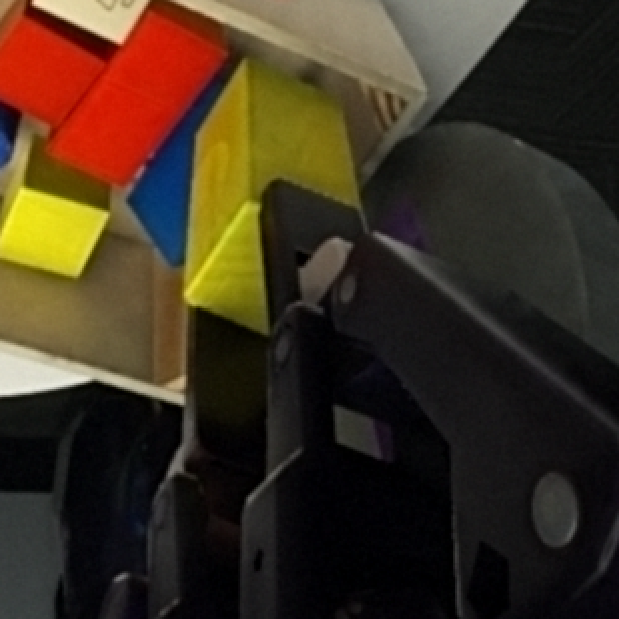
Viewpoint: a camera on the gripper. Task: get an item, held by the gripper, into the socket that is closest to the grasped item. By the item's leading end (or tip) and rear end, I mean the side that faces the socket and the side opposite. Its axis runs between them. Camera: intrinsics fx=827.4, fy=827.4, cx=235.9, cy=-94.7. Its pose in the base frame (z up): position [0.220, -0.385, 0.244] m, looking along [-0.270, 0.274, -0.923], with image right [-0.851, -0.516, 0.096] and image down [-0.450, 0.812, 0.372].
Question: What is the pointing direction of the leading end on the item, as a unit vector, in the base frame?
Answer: [-0.99, -0.04, 0.11]

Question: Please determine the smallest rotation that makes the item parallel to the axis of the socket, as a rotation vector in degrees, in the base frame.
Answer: [0, -6, -2]

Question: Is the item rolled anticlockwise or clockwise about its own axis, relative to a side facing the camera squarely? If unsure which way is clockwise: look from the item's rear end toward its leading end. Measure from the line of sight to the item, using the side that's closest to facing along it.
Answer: Clockwise

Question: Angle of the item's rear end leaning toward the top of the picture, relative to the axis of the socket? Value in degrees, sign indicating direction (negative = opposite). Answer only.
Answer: 2

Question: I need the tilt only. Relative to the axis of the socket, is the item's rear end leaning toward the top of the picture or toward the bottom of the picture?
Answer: Up

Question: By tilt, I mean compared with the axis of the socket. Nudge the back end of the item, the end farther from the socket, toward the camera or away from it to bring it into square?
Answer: Toward the camera

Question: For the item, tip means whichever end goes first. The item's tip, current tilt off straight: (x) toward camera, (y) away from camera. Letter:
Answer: x

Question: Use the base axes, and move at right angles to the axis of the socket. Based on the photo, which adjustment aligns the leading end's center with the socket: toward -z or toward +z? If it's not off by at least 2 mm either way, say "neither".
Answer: +z

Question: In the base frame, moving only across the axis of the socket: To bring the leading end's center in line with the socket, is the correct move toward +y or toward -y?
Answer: +y

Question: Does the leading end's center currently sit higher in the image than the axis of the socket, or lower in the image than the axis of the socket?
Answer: Higher

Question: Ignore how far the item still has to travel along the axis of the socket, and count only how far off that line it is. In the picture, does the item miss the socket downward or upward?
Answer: It misses upward in the picture.
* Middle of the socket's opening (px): (402, 343)
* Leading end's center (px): (323, 211)
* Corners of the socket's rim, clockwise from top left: (407, 203), (490, 425), (396, 520), (339, 285)
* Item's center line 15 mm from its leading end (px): (269, 186)
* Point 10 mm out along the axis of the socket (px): (369, 330)
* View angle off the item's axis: 67 degrees
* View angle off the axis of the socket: 54 degrees
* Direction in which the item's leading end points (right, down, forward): [0.88, 0.45, 0.16]
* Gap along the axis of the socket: 32.7 mm
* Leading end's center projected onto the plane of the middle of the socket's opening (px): (430, 256)
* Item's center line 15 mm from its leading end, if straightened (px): (271, 189)
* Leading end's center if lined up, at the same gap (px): (291, 300)
